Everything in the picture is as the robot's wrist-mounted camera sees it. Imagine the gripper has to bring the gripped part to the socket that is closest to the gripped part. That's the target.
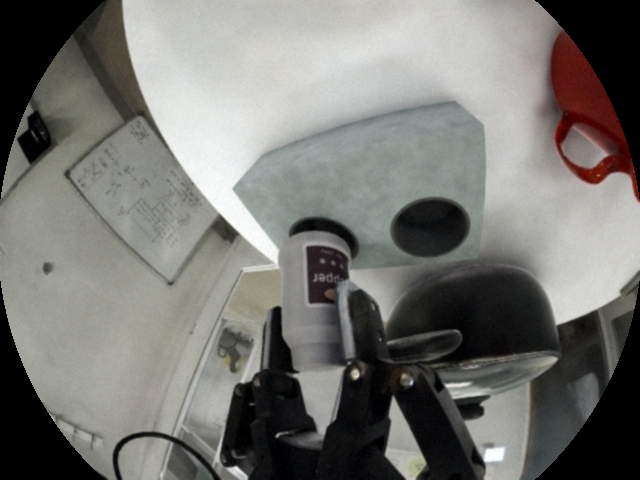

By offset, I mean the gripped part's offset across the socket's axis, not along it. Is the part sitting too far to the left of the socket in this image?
Yes

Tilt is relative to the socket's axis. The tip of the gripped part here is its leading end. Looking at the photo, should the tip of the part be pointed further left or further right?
It should be pointed further right.

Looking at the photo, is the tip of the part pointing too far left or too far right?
It's pointing too far left.

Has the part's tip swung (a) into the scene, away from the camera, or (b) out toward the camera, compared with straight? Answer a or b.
a

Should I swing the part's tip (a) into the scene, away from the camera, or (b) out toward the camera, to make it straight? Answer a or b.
b

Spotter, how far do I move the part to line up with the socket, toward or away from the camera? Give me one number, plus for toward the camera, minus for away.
-6.7 mm
